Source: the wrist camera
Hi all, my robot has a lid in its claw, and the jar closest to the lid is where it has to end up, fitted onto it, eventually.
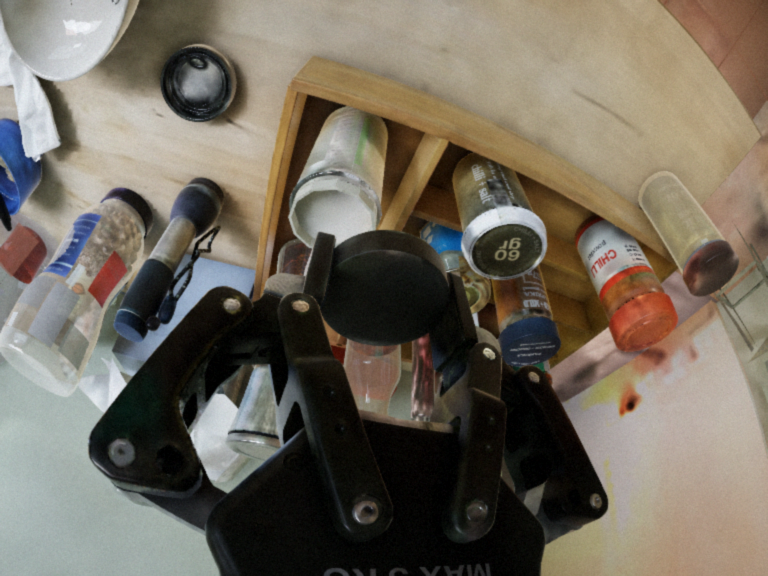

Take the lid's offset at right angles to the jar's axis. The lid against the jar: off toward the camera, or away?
toward the camera
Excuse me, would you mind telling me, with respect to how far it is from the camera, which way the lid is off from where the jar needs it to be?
Too near the camera
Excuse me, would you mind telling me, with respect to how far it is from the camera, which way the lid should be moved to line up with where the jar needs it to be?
Farther from the camera
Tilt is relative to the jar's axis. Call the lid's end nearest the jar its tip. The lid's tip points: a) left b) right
a
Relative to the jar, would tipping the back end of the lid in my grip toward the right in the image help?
No
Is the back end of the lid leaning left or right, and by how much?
Right, 3°
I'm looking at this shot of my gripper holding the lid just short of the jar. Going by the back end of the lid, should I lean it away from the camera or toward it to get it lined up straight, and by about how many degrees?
Away from the camera, 8°
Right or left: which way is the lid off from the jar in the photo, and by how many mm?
Right, 26.6 mm
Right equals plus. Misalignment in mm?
26.6 mm
